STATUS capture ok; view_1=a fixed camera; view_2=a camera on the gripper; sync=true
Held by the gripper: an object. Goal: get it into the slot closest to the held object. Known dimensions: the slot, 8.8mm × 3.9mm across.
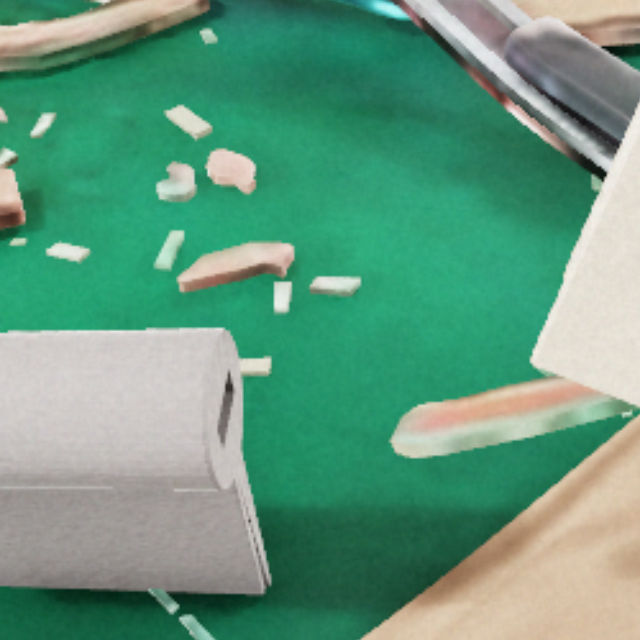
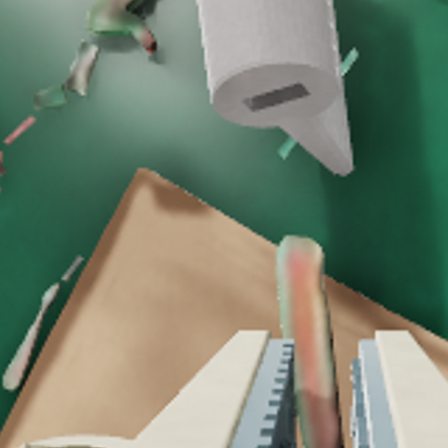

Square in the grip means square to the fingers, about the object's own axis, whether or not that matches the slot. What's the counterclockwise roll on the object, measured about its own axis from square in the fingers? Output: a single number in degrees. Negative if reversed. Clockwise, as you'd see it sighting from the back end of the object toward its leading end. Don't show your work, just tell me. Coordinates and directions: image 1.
10
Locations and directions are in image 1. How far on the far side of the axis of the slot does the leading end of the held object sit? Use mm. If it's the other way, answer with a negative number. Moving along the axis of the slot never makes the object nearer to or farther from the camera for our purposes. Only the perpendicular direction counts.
2.1
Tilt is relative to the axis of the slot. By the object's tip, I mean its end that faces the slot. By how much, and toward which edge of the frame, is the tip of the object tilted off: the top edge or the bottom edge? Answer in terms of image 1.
13° toward the bottom edge
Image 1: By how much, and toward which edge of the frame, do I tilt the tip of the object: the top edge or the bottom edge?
13° toward the top edge
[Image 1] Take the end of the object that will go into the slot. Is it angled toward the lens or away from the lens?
Away from the lens
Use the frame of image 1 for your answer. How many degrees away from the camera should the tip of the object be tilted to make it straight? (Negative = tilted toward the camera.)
-8°
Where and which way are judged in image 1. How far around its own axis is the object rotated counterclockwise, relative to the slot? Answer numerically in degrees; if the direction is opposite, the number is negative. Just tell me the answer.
-9
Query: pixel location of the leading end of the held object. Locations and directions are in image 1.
(394, 438)
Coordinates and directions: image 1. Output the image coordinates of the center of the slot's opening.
(225, 409)
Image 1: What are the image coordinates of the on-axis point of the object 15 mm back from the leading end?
(534, 407)
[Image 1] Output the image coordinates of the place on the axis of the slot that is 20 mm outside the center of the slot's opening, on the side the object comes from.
(412, 409)
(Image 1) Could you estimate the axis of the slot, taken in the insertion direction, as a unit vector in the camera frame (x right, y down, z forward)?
[-0.94, 0.00, 0.35]
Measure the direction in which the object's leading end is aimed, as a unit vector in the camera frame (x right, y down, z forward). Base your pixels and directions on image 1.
[-0.86, 0.22, 0.46]
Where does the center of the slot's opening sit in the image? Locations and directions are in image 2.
(276, 97)
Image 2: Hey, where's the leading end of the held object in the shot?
(295, 237)
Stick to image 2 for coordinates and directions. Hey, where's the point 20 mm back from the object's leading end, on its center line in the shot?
(311, 367)
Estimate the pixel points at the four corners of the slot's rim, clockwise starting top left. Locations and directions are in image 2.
(240, 100), (300, 82), (310, 94), (252, 112)
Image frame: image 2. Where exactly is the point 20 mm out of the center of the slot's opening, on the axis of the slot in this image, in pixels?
(295, 244)
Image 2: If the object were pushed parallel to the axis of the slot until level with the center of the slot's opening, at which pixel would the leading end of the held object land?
(279, 110)
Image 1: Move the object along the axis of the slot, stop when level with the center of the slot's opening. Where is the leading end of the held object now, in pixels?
(230, 438)
